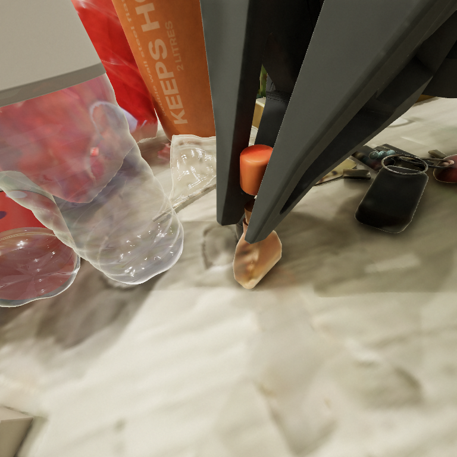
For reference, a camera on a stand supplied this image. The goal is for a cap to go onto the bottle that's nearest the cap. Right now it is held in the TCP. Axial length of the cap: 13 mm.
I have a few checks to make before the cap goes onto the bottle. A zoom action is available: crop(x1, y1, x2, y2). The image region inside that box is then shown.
crop(220, 140, 330, 250)
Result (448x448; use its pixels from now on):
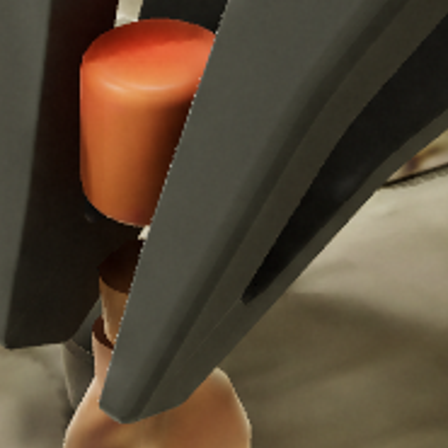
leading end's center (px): x=149, y=186
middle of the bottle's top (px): x=140, y=265
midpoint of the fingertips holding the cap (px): x=81, y=373
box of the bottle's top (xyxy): [98, 238, 183, 295]
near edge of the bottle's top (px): x=142, y=295
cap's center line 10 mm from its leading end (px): x=154, y=89
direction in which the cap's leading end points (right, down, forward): [0.08, 0.61, 0.79]
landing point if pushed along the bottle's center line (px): x=153, y=288
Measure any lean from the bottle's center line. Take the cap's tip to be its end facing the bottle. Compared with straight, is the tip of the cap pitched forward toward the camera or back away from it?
The tip is pitched back away from the camera.
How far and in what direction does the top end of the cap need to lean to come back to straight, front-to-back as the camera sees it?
4° away from the camera
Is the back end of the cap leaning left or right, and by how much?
Right, 4°
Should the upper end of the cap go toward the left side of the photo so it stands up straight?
Yes
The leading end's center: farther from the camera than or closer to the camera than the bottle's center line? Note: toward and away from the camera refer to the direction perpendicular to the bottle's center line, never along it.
closer
